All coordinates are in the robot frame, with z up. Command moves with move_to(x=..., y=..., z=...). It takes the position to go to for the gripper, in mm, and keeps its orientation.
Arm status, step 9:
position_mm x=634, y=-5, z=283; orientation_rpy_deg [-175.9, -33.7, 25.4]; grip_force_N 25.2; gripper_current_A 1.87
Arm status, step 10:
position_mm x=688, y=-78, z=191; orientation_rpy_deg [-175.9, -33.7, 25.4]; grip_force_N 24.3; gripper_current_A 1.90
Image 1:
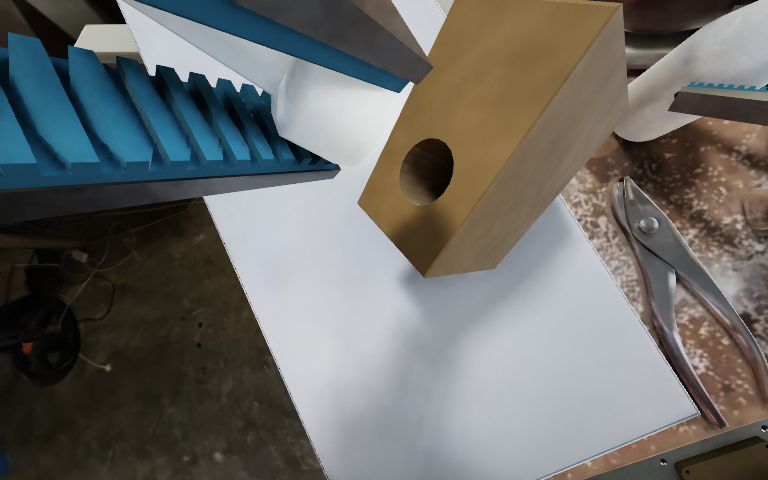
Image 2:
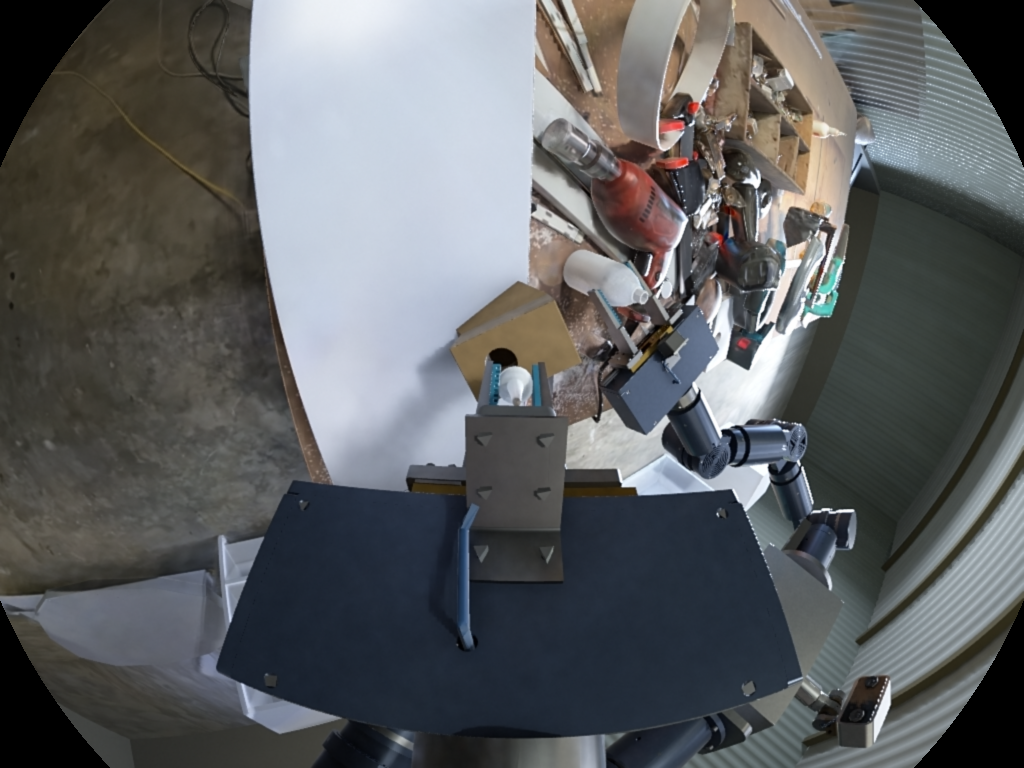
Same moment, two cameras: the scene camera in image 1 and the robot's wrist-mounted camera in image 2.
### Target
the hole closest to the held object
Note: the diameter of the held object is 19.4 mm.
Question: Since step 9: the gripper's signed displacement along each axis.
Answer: x=54, y=-73, z=-92

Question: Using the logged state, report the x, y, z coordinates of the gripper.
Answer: x=688, y=-78, z=191
